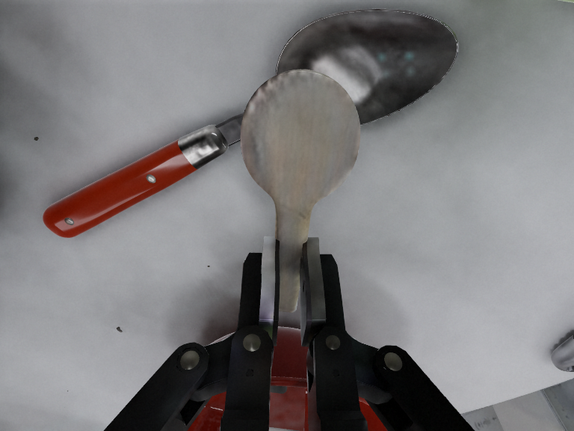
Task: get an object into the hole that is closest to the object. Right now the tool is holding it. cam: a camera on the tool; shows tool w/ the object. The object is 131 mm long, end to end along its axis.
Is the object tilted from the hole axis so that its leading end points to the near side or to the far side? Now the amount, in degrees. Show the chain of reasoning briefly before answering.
Leading end at [283, 307]
50 mm back along its center line: [288, 256]
If it were straight, that would be at [290, 237]
The difference has a component of 17.1 px to the near side
At about 1.57 px/mm, that's 17.1 / 1.57 = 10.9 mm
Its back end leans asin(10.9 / 50) = 13° that way, so its leading end points to the far side
=> far side, 13°

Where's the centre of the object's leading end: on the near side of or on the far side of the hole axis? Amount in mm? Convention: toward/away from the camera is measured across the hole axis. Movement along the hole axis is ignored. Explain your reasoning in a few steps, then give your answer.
Leading end at [283, 307], hole at [275, 387]
Gap along the axis ≈ 68.5 mm
Pushed straight in, it lands at [277, 373]
Its miss has a component of 14.2 px to the far side
Scale that way ≈ 1.54 px/mm
Offset = 14.2 / 1.54 = 9.2 mm
=> far side, 9.2 mm

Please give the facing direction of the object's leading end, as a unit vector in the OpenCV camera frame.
[-0.05, 0.64, 0.77]

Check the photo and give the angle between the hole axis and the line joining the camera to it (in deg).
26°

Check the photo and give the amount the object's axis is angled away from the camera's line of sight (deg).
25°

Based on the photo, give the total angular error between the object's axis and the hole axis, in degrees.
13°
